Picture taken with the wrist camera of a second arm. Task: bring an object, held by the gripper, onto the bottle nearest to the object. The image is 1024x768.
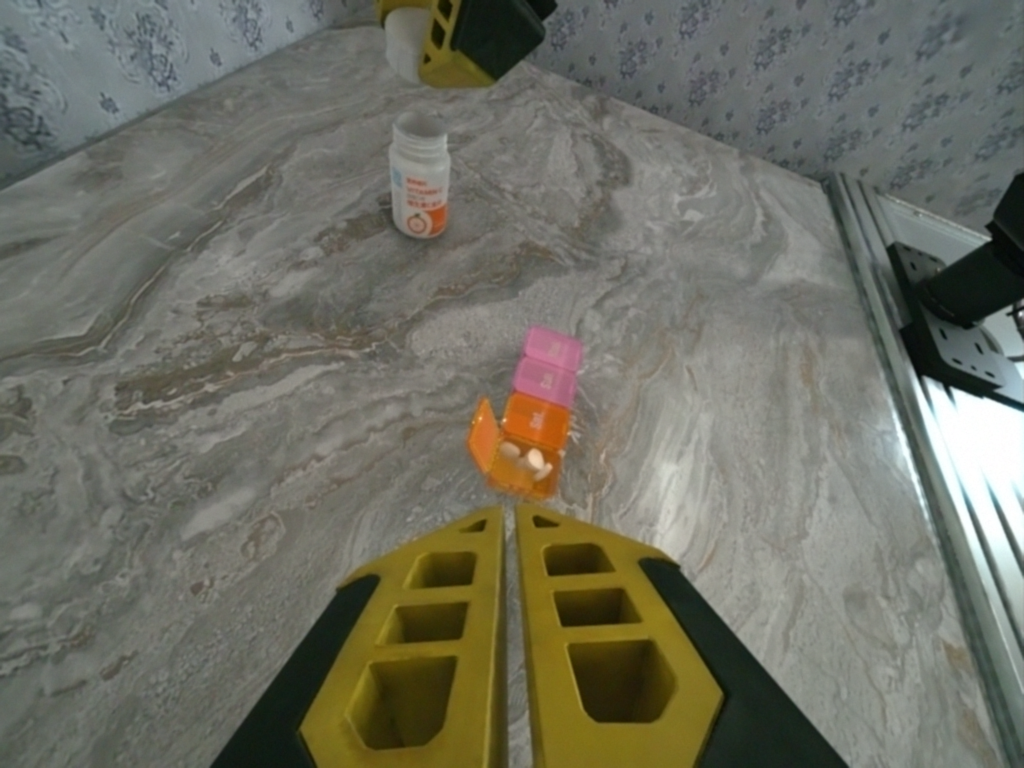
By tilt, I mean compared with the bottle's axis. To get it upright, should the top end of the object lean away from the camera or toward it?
away
